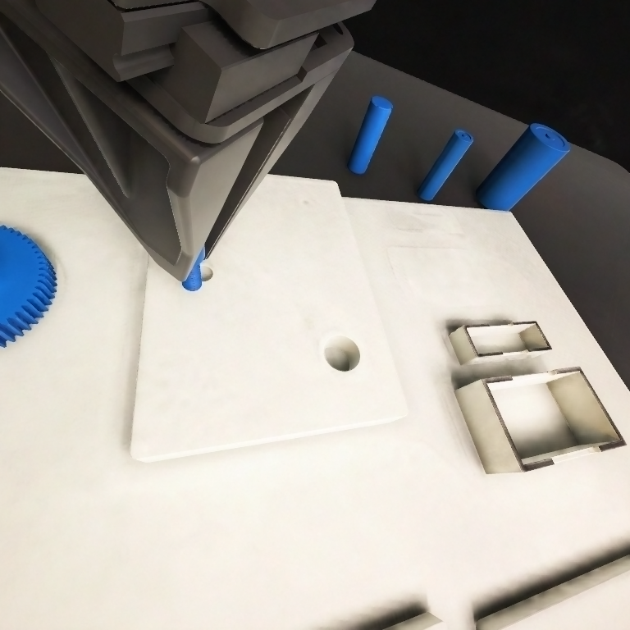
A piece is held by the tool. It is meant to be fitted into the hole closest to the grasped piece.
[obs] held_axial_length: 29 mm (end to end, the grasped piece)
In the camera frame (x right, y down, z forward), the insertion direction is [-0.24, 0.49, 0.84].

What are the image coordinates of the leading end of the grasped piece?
(192, 284)

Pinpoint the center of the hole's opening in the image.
(202, 273)

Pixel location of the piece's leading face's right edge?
(201, 283)

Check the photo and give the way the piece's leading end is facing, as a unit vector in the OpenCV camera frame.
[-0.26, 0.47, 0.84]

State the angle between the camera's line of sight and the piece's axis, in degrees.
34 degrees

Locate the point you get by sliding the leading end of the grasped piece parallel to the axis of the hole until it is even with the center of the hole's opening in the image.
(192, 284)

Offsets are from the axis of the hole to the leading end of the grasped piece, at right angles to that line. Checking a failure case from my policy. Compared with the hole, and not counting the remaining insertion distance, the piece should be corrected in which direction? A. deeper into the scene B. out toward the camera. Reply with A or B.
A

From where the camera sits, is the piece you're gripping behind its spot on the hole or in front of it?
In front
